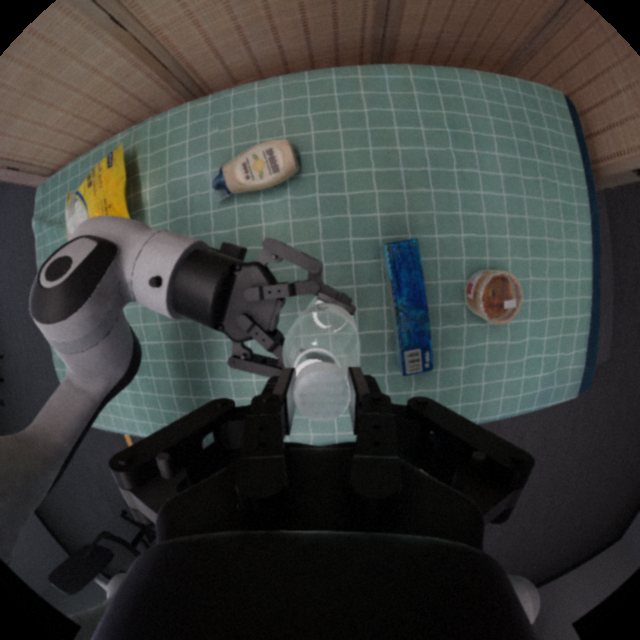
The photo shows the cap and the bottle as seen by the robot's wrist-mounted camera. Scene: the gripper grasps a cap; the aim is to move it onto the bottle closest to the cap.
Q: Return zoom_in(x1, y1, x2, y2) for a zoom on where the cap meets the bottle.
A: zoom_in(270, 340, 370, 440)
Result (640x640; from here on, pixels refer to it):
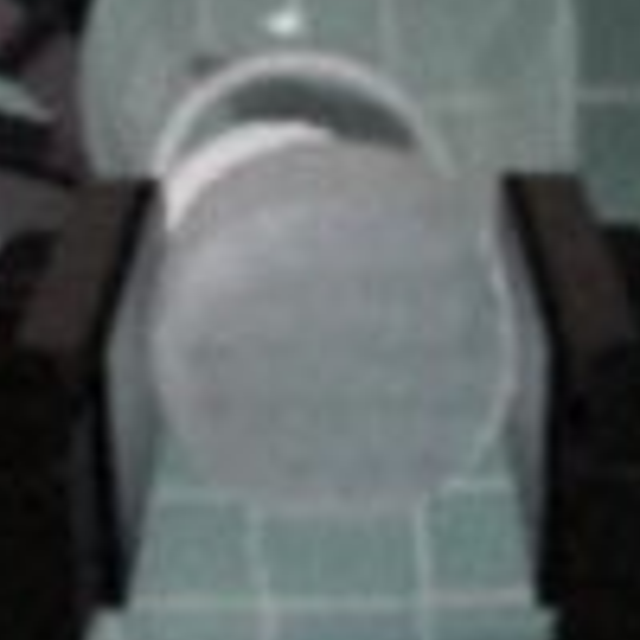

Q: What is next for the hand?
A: Swing the cap's back end 4° to the left, pivoting on its leading end. Move the cap 5 mm to the left and 1 mm away from the viewer. Then push it straight on.

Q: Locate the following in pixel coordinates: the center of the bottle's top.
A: (288, 251)

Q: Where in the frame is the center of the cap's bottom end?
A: (331, 300)

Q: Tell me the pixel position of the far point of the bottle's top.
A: (262, 372)

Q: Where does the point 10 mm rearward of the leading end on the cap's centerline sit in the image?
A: (331, 350)

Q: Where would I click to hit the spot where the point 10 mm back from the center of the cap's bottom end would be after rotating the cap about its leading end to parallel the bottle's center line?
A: (321, 351)

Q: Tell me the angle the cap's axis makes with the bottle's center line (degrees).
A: 5°
